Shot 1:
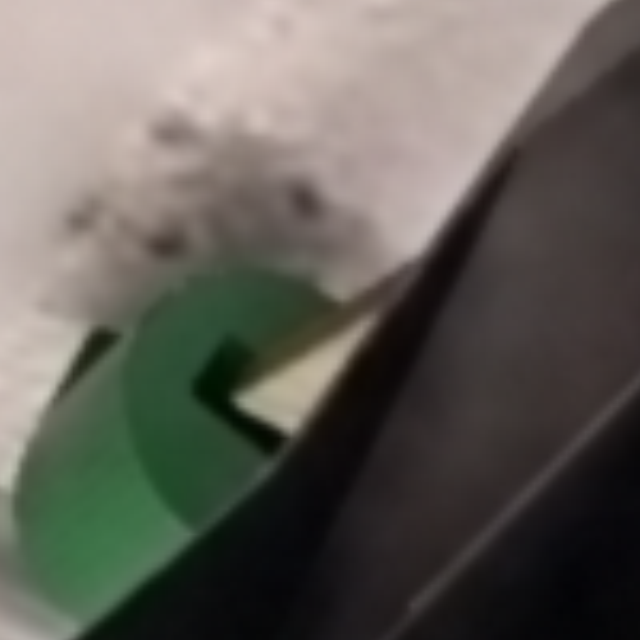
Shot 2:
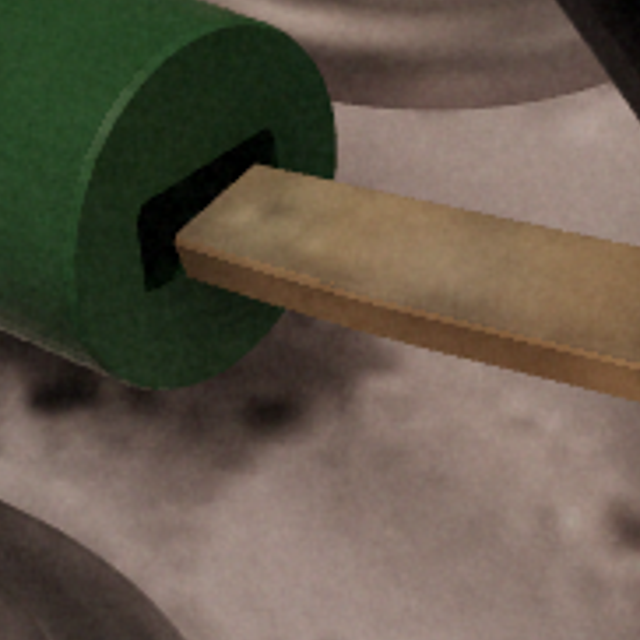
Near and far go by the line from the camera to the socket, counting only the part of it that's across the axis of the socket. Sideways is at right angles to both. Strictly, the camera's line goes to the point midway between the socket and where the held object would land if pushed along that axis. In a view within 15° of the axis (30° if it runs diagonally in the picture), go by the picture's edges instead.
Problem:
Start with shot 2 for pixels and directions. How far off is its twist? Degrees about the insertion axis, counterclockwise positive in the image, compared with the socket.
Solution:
+10
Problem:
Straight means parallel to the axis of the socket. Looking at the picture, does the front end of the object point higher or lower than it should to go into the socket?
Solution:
lower
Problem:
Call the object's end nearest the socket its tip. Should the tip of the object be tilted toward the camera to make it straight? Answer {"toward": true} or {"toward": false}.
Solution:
{"toward": true}
